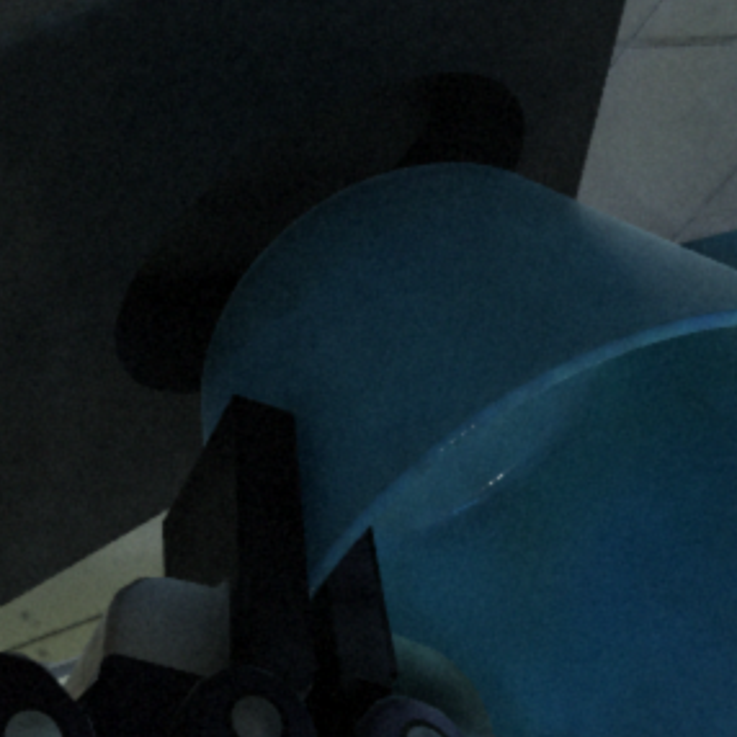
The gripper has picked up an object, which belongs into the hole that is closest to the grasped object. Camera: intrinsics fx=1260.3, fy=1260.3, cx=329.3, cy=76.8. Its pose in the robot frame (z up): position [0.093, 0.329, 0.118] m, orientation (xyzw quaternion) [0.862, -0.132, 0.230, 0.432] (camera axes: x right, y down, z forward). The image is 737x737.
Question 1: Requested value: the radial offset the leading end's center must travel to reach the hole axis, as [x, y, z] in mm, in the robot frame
[-1.1, 4.1, 0.0]
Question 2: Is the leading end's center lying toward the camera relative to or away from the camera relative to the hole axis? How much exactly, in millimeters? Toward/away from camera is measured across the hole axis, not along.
away, 4.2 mm
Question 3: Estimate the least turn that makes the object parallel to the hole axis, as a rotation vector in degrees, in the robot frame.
[26, 6, 0]
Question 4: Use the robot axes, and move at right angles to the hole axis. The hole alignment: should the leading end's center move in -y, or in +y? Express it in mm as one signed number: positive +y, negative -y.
4.1
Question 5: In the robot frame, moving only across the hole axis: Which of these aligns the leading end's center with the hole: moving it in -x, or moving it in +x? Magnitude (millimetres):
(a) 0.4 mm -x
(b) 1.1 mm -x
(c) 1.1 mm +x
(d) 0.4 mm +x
b
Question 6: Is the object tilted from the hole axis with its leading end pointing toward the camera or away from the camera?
away
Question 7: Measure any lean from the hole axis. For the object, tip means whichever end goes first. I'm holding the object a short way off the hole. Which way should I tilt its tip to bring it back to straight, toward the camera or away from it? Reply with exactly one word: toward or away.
toward
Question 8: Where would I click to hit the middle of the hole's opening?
(331, 244)
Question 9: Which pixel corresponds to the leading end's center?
(401, 345)
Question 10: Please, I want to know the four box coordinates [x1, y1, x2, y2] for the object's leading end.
[201, 158, 583, 511]
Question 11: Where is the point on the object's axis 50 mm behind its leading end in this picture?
(563, 574)
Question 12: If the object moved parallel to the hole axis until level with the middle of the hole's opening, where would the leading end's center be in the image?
(338, 252)
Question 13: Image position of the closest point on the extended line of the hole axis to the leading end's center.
(395, 337)
